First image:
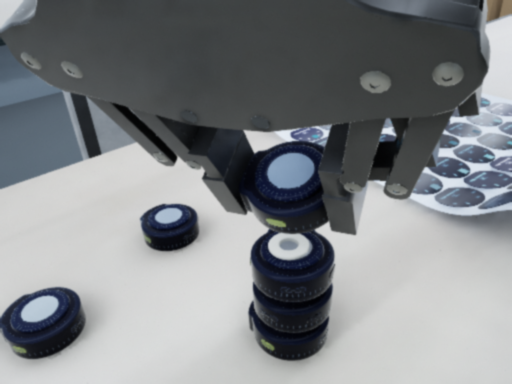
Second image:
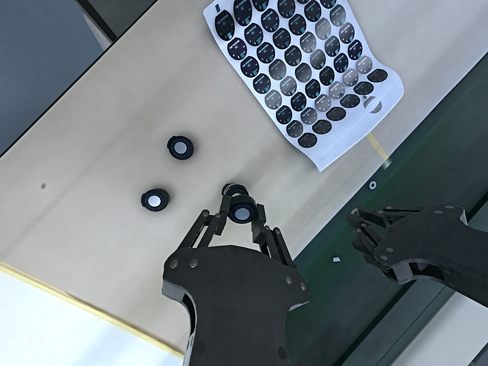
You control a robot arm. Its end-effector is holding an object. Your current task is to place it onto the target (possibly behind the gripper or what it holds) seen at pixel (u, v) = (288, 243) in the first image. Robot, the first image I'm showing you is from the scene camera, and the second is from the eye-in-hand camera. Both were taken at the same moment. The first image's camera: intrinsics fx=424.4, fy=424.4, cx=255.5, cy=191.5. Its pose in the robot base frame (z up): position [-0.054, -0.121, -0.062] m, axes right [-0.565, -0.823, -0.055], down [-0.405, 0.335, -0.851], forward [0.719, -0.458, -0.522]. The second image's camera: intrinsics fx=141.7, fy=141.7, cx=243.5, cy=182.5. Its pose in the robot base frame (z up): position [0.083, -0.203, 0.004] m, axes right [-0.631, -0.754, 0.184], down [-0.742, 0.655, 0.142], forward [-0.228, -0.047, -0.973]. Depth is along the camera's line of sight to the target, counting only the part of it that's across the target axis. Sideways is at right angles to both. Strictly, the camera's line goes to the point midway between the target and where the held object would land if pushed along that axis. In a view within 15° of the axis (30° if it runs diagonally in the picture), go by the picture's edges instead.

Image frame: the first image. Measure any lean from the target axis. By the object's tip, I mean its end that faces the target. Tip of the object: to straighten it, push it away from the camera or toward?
Toward

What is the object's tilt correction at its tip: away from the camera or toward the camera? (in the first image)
The tip needs 19° toward the camera.

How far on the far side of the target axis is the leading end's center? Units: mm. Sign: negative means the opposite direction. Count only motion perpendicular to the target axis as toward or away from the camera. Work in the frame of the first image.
-1.4
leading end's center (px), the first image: (293, 195)
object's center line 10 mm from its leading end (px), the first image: (288, 174)
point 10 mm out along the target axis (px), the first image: (288, 219)
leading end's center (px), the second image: (241, 206)
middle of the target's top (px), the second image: (236, 199)
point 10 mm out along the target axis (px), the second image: (237, 202)
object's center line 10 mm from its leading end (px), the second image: (241, 212)
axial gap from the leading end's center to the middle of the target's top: 20.4 mm
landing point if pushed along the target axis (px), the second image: (238, 200)
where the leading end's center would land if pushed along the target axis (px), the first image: (294, 246)

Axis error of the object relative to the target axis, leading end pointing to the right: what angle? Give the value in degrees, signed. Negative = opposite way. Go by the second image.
16

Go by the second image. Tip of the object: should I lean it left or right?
Left.

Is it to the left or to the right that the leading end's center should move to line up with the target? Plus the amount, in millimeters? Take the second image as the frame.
left, 1.2 mm
